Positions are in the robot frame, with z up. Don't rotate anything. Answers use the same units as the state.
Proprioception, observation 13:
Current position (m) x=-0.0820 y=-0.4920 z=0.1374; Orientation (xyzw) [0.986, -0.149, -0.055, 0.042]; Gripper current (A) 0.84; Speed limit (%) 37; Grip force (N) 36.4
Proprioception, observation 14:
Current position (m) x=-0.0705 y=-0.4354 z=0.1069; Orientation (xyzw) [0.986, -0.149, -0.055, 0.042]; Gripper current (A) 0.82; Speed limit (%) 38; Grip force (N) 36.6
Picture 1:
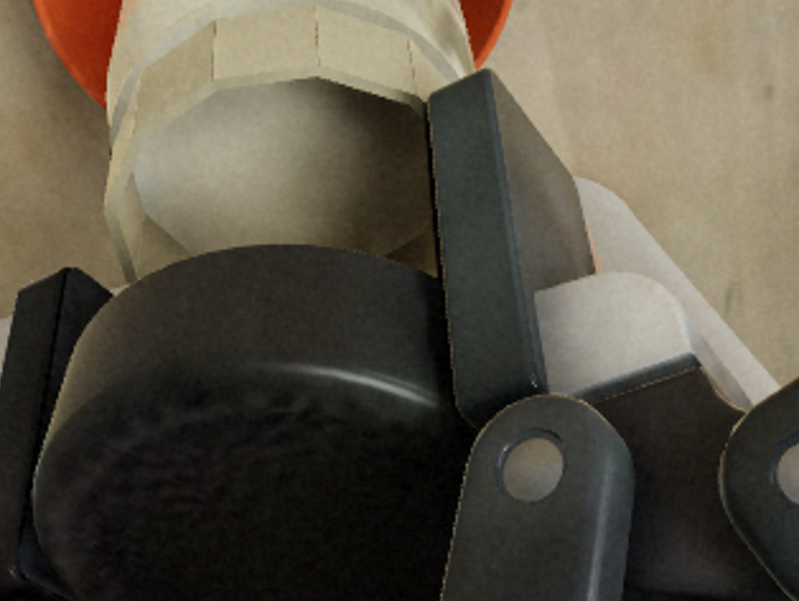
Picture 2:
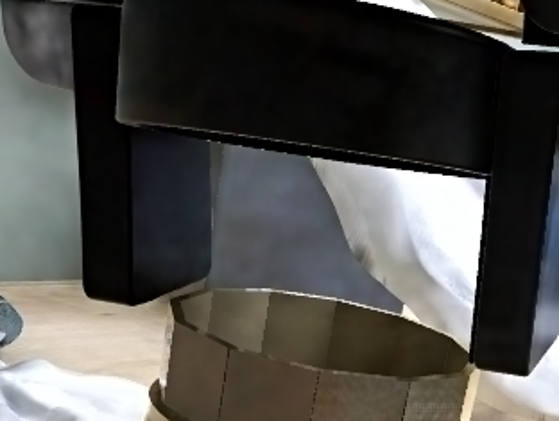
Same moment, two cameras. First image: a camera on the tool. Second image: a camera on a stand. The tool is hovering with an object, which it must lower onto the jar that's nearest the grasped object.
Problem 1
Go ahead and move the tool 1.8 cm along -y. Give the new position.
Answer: x=-0.0705 y=-0.4534 z=0.1069
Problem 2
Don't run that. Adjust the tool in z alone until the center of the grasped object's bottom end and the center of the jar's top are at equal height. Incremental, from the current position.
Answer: x=0.0000 y=0.0000 z=-0.0225
